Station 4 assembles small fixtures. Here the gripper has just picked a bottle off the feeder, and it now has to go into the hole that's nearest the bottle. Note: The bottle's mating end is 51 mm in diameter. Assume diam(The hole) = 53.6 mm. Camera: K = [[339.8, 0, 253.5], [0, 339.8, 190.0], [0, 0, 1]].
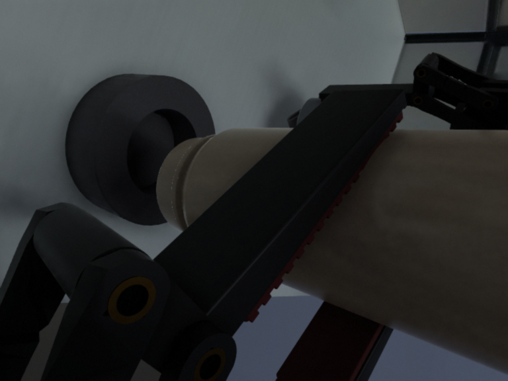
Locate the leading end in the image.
(198, 185)
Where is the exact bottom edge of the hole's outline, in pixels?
(154, 196)
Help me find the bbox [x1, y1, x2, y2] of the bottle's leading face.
[155, 137, 233, 232]
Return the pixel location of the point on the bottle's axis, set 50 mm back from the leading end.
(276, 201)
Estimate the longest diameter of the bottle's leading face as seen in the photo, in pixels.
96 px
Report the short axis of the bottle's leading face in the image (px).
76 px
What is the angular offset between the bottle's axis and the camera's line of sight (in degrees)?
38°
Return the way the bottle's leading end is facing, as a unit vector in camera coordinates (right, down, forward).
[-0.73, -0.13, 0.68]
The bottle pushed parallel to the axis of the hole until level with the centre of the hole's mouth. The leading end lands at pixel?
(139, 168)
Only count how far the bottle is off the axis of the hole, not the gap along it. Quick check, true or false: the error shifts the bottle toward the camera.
True
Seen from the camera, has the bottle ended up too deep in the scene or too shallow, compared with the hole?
Too shallow
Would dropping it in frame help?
No
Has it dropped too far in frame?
Yes
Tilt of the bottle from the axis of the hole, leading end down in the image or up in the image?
down
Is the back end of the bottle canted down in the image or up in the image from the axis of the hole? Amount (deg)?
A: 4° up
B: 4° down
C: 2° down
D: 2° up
A
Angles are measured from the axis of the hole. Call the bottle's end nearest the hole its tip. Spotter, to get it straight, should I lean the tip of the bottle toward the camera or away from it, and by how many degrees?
Toward the camera, 9°
